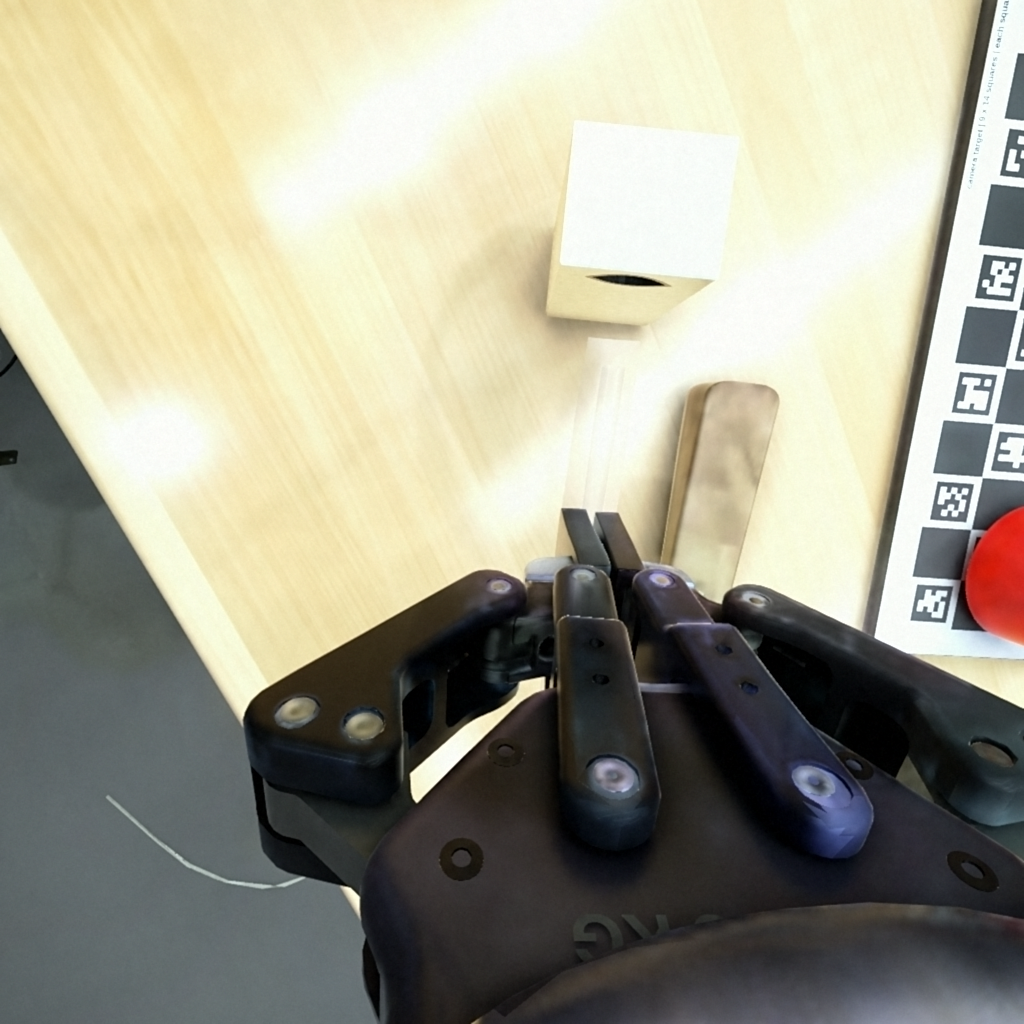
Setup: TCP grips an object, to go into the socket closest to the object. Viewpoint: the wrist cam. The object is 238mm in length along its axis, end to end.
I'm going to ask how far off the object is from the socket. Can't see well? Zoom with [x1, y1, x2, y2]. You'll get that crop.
[410, 190, 770, 550]
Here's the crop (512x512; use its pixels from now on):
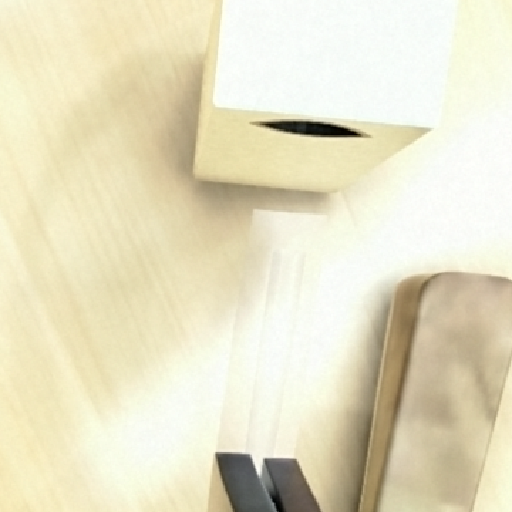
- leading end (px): (290, 211)
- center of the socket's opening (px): (311, 128)
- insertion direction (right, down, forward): [0.10, -0.98, -0.17]
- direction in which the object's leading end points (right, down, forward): [0.08, -0.91, -0.41]

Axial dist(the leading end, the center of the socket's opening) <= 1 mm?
no
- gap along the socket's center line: 0.0131 m
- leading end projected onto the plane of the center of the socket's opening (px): (300, 135)
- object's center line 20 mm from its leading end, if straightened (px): (277, 324)

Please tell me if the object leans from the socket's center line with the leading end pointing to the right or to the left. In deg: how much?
right, 1.4°

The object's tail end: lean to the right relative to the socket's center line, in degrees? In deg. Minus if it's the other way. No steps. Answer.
-1.4

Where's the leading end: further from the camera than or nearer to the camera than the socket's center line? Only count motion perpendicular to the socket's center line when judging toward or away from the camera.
further

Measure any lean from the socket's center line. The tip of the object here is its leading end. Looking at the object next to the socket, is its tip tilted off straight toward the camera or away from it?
Its tip is tilted off toward the camera.
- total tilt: 14.3°
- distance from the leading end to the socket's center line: 0.0058 m
